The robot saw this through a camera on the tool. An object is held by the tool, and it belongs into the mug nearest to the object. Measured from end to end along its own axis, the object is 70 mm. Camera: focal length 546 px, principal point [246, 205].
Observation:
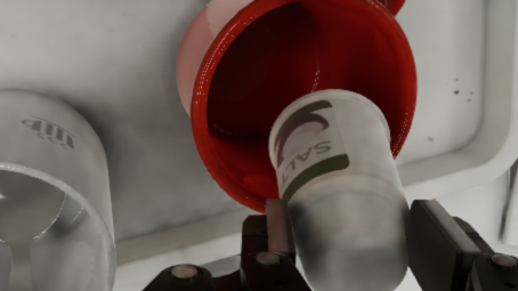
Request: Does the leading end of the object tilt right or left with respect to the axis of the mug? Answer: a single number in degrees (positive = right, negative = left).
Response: +14.9
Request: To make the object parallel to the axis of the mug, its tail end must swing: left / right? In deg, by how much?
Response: right, 14.9°
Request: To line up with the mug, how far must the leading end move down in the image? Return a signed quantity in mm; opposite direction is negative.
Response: -10
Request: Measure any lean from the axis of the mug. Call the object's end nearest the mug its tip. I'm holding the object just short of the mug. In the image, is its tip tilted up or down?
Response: Up
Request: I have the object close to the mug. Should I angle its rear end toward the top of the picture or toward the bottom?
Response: Top
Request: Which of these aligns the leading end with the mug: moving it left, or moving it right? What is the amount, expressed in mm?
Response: left, 5 mm
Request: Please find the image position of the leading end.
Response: [328, 143]
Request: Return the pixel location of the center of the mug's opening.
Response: [311, 111]
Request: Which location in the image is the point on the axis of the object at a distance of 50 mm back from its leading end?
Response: [348, 229]
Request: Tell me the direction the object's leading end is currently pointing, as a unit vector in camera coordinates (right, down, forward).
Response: [0.00, -0.62, 0.78]
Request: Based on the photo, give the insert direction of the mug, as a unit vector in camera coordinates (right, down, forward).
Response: [-0.27, -0.40, 0.88]
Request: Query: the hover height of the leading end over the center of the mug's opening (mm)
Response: 8 mm
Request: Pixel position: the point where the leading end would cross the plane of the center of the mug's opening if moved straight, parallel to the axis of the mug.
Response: [320, 137]
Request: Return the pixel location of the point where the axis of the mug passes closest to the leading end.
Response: [318, 116]
